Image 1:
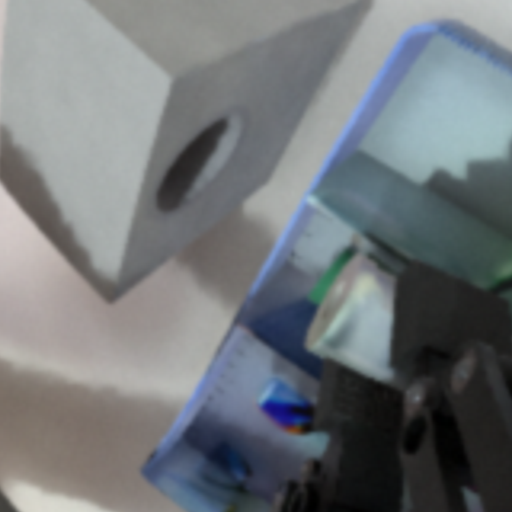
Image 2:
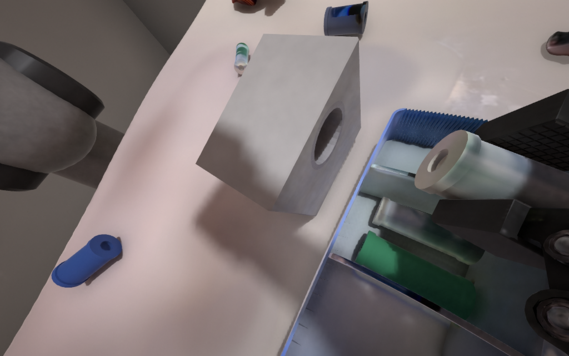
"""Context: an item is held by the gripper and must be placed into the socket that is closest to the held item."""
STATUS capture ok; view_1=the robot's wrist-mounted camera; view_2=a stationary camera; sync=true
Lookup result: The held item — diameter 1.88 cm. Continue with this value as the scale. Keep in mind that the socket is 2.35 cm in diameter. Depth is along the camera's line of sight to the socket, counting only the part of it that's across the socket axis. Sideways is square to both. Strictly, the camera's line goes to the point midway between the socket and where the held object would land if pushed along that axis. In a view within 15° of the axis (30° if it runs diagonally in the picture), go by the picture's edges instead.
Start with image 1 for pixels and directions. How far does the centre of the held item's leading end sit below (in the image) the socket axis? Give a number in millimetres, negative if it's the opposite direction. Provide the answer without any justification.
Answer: 3.4
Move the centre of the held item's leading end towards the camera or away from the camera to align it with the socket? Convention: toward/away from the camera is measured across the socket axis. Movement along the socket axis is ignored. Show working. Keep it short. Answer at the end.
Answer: Image 1: leading end at [332, 300], socket at [199, 165]
Image 2: leading end at [437, 160], socket at [329, 137]
Let g be the gap along the axis, d the offset away from image 1's camera, and s the offset downward in image 1
s ≈ 3.4 mm
In image 1 it looks 31.7 mm out along the axis: 0.95 g + 0.33 d - 0.01 s = 31.7
In image 2 it looks -3.3 mm across the axis (down is positive): 0.93 d + 0.37 s = -3.3
Solving: g = 35.1 mm, d = -4.9 mm
Answer: away
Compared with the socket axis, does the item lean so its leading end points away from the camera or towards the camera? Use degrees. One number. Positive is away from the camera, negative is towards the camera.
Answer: -11
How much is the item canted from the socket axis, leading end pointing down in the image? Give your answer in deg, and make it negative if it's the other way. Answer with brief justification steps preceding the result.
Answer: Leading end at [332, 300]
10 mm back along its center line: [382, 327]
If it were straight, that would be at [379, 336]
The difference has a component of 9.5 px up in the image
At about 5.76 px/mm, that's 9.5 / 5.76 = 1.6 mm
Its rear end leans asin(1.6 / 10) = 9° that way, so its leading end points down in the image
Answer: 9
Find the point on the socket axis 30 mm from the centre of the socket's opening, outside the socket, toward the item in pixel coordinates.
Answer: [322, 268]
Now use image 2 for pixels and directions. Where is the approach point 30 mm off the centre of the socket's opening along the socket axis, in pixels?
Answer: [410, 164]
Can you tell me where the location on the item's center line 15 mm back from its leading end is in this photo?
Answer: [494, 185]
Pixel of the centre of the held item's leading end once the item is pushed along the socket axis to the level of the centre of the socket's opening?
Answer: [328, 128]
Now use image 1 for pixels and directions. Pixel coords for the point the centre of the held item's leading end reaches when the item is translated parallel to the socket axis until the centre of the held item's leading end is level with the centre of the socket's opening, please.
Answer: [181, 173]
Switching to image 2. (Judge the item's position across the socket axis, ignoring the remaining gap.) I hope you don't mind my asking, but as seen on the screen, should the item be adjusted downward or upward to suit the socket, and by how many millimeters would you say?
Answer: Downward, 3.4 mm
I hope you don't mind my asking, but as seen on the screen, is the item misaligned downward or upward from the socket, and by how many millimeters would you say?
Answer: Upward, 3.4 mm
